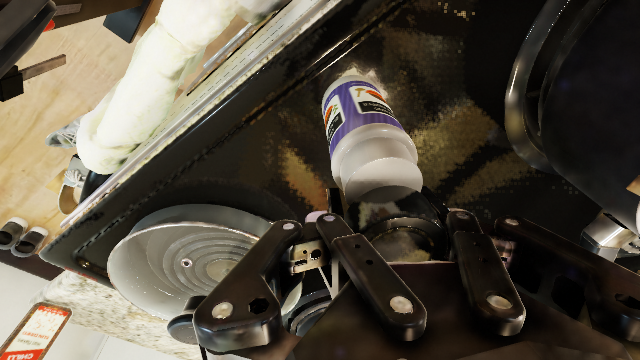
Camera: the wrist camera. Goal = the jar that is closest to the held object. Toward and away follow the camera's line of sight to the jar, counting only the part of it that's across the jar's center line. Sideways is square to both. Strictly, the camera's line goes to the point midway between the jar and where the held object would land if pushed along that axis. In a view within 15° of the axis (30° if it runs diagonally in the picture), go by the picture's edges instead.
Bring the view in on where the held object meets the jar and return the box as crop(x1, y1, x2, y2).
crop(300, 110, 480, 290)
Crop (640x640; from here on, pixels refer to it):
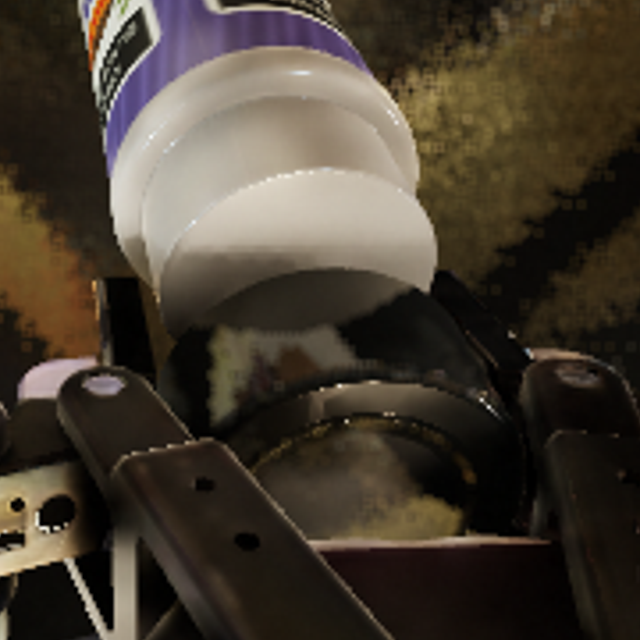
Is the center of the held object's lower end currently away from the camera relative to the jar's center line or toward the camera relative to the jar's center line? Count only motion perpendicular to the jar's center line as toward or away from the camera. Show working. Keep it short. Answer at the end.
Leading end at (310, 397), jar at (296, 285)
Gap along the axis ≈ 6.3 mm
Pushed straight on, it lands at (299, 365)
Its miss has a component of 77.0 px away from the camera
Scale that way ≈ 4.94 px/mm
Offset = 77.0 / 4.94 = 15.6 mm
Answer: away
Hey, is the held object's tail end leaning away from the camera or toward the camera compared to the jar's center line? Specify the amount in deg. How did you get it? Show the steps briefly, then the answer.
If it were straight, the held object would be seen about 49° from end-on
It's seen about 43° from end-on
Its tail end leans 49 - 43 = 6° toward the camera, so its leading end points away from the camera
Answer: toward, 6°
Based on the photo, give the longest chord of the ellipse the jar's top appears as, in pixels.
285 px
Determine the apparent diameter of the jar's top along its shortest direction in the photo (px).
203 px
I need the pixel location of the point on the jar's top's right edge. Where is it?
(436, 238)
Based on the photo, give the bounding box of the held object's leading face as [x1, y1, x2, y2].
[155, 266, 468, 506]
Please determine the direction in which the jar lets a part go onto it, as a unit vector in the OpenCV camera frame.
[-0.06, -0.61, 0.79]
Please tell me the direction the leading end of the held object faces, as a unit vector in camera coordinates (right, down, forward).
[-0.02, -0.53, 0.85]
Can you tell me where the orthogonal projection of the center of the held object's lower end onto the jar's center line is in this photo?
(307, 316)
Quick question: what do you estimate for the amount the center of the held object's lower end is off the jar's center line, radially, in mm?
16.0 mm
